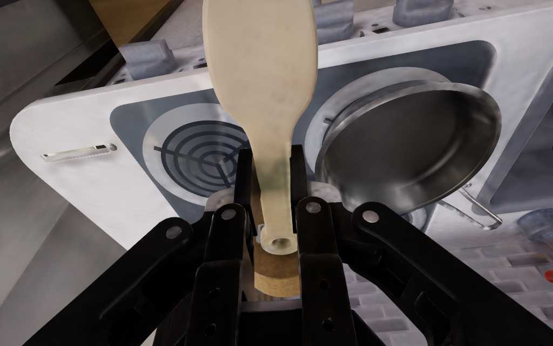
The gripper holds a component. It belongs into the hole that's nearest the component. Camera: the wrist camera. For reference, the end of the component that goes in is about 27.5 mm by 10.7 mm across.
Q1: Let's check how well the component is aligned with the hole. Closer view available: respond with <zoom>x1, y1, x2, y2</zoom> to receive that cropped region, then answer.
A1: <zoom>210, 120, 410, 320</zoom>
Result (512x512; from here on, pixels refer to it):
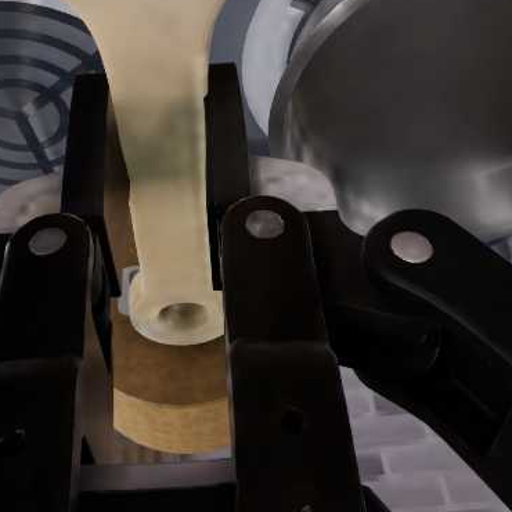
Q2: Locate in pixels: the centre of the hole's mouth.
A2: (181, 286)
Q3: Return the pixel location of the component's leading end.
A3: (186, 330)
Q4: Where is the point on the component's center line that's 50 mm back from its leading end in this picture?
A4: (173, 206)
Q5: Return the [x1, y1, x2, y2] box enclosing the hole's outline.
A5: [127, 264, 236, 311]
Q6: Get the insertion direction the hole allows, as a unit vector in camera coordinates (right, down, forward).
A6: [0.07, 0.70, 0.71]
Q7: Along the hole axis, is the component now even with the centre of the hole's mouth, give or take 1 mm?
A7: yes
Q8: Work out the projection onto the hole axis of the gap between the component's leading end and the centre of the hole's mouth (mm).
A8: 0.8 mm
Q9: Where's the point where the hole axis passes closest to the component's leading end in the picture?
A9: (181, 285)
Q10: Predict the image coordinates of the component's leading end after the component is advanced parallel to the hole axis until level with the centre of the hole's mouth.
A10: (186, 332)
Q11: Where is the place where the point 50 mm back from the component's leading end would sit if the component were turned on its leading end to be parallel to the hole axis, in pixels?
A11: (173, 216)
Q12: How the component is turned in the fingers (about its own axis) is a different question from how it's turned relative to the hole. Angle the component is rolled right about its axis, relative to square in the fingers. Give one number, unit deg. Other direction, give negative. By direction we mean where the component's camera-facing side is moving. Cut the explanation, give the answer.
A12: 0
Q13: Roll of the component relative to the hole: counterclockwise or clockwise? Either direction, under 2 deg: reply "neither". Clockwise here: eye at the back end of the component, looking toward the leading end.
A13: neither
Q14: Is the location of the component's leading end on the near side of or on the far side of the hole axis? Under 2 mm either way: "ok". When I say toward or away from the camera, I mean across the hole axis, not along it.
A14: near side
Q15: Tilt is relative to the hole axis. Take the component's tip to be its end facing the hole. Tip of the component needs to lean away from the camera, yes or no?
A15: Yes
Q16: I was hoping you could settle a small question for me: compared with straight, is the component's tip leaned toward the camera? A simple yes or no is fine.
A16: Yes
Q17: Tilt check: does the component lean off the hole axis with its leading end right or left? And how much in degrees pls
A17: 0 deg
